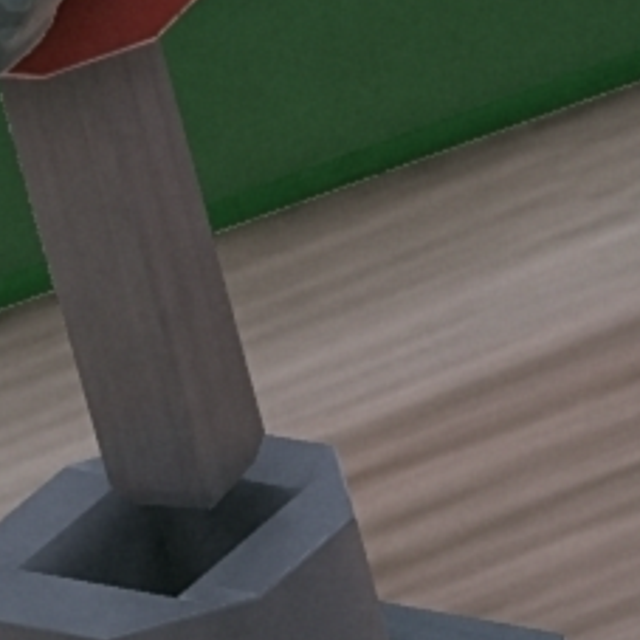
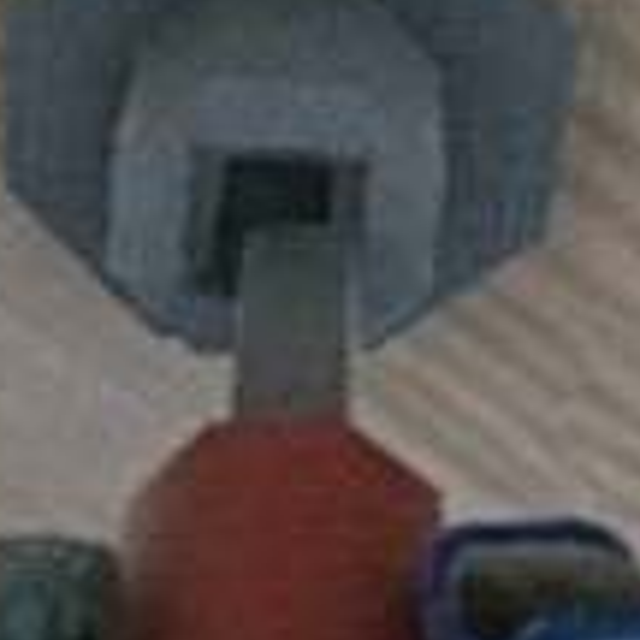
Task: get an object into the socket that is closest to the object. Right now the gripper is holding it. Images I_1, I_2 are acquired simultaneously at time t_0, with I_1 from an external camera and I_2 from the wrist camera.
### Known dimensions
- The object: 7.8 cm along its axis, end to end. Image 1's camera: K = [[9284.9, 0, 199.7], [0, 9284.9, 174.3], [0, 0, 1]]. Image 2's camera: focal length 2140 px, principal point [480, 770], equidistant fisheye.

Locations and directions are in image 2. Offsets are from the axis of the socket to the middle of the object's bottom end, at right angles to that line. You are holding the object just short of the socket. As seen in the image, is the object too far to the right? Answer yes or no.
Yes
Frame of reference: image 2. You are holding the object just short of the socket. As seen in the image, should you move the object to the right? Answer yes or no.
No
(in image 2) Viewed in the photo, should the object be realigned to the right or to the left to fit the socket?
Left
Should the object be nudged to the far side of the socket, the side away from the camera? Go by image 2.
No
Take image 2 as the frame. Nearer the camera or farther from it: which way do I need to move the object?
Nearer the camera.
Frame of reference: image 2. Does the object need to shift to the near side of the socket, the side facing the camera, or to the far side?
near
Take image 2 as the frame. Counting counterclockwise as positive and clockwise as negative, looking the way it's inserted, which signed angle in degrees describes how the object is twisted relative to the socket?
9°
